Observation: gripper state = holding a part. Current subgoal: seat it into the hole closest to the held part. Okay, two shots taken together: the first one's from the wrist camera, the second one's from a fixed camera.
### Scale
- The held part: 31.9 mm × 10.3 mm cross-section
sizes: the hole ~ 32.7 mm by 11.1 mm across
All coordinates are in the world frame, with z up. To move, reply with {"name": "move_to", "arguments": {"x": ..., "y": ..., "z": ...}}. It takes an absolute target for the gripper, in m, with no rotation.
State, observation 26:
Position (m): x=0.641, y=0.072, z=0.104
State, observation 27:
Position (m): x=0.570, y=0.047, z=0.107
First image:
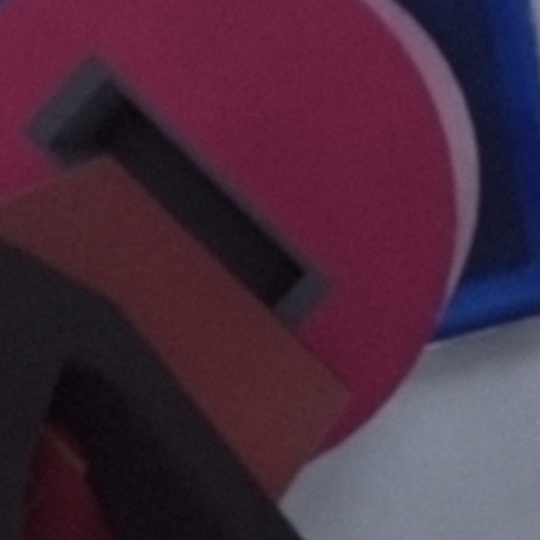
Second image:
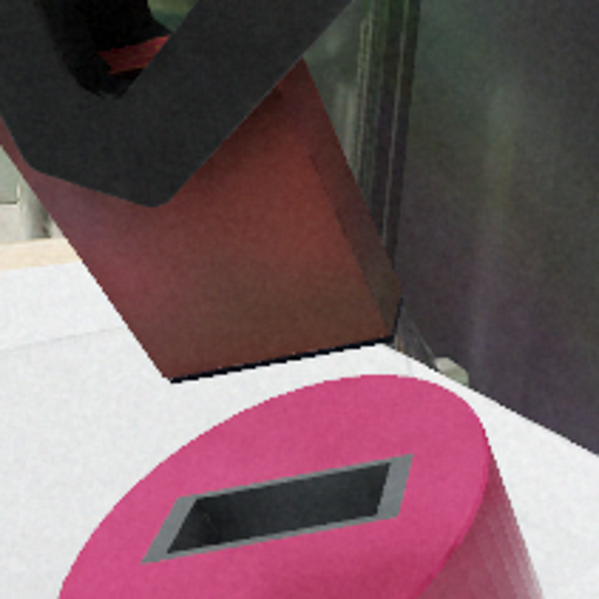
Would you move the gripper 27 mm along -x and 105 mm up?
{"name": "move_to", "arguments": {"x": 0.543, "y": 0.047, "z": 0.212}}
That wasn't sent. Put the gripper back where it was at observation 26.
{"name": "move_to", "arguments": {"x": 0.641, "y": 0.072, "z": 0.104}}
